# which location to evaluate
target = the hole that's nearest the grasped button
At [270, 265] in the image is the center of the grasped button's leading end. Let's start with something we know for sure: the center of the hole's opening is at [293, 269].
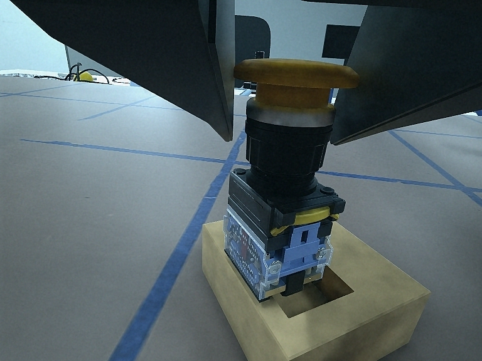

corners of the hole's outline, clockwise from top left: [239, 251], [296, 236], [354, 291], [288, 318]
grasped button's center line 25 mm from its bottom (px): [276, 213]
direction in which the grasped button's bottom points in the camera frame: [-0.06, 0.91, 0.40]
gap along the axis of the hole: 2.3 mm
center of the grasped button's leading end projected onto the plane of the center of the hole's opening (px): [269, 269]
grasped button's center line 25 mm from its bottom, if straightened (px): [276, 214]
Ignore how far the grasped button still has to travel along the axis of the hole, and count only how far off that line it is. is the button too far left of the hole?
yes
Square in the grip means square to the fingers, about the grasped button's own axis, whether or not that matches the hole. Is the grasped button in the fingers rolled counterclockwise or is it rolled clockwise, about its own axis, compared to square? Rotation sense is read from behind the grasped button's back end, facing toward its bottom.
counterclockwise
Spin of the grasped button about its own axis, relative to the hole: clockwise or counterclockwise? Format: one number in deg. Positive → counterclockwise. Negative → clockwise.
0
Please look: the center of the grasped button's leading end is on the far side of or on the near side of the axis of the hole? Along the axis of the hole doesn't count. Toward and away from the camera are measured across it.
near side
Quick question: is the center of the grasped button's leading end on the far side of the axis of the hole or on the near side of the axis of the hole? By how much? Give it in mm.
near side, 2.8 mm
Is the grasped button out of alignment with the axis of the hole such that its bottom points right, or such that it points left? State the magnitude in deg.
0°
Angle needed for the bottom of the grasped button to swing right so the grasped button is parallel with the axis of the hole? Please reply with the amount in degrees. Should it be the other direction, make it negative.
0
